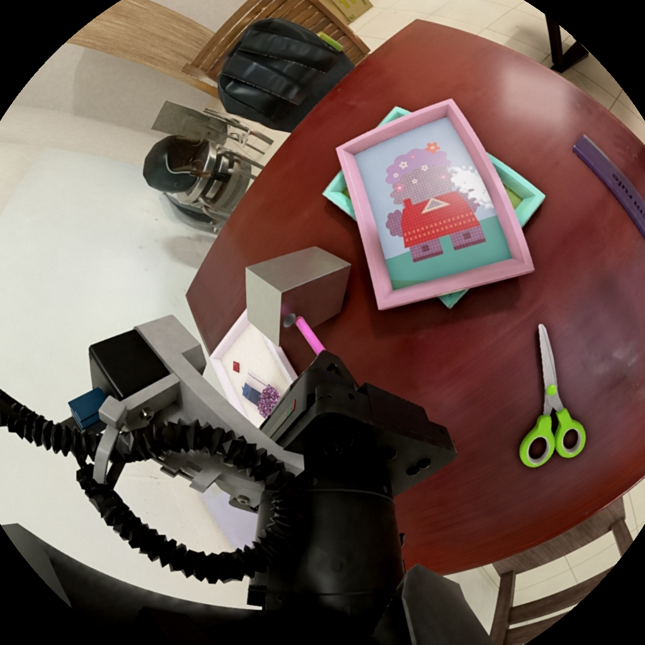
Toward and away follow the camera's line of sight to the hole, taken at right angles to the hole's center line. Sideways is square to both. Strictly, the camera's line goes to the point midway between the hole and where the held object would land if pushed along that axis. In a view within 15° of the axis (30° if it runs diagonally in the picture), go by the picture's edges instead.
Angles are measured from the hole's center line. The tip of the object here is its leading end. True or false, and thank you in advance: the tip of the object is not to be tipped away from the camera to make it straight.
True
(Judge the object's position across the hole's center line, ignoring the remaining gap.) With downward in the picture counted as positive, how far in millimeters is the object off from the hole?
-5.0 mm
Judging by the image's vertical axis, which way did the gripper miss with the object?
Up
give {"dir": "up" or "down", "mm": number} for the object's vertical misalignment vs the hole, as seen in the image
{"dir": "up", "mm": 5.0}
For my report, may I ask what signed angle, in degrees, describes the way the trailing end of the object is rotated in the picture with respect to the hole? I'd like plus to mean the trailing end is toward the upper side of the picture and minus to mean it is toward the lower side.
-15°
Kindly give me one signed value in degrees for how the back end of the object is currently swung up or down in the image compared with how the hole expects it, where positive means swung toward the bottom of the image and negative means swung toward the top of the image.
+15°
